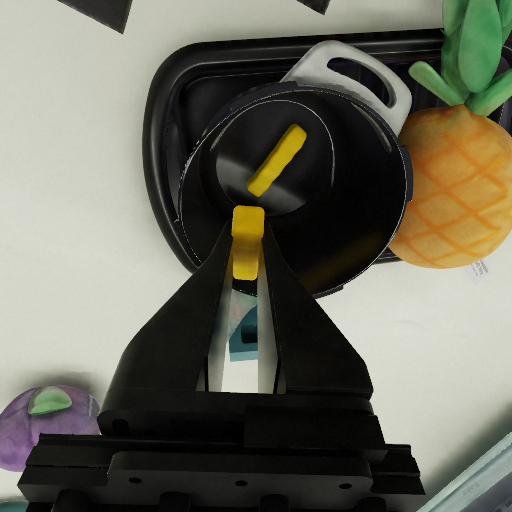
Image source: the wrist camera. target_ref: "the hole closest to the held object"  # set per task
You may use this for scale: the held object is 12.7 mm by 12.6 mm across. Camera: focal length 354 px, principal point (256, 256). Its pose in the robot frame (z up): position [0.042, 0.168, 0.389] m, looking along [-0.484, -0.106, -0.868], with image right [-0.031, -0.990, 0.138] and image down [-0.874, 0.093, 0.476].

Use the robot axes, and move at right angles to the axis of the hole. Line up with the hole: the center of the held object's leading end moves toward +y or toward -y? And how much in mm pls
-y, 5.6 mm
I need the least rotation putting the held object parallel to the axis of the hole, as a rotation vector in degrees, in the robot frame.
[0, 3, -1]
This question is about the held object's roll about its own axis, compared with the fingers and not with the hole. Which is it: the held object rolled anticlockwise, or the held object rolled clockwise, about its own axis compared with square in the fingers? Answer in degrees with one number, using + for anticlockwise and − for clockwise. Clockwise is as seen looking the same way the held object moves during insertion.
-1
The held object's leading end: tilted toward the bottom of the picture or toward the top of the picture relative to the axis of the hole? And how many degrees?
up, 3 deg
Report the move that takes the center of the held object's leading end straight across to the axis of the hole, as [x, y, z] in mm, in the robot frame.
[-4.9, -5.6, 7.0]
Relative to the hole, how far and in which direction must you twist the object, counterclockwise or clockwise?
Twist it 8° counterclockwise.
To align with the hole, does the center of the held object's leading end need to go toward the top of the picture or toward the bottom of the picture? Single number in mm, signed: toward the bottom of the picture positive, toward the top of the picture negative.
7.7
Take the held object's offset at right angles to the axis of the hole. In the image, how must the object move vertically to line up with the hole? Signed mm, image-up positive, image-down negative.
-7.7 mm
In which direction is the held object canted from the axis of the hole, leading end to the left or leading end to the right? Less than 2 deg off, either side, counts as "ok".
ok
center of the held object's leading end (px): (245, 270)
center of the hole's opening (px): (250, 333)
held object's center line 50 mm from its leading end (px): (247, 222)
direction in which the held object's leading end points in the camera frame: [-0.05, 0.40, 0.92]
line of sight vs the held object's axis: 21 deg
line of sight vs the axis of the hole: 14 deg
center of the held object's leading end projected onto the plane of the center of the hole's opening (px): (241, 323)
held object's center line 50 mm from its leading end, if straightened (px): (248, 216)
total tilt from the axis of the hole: 3 deg
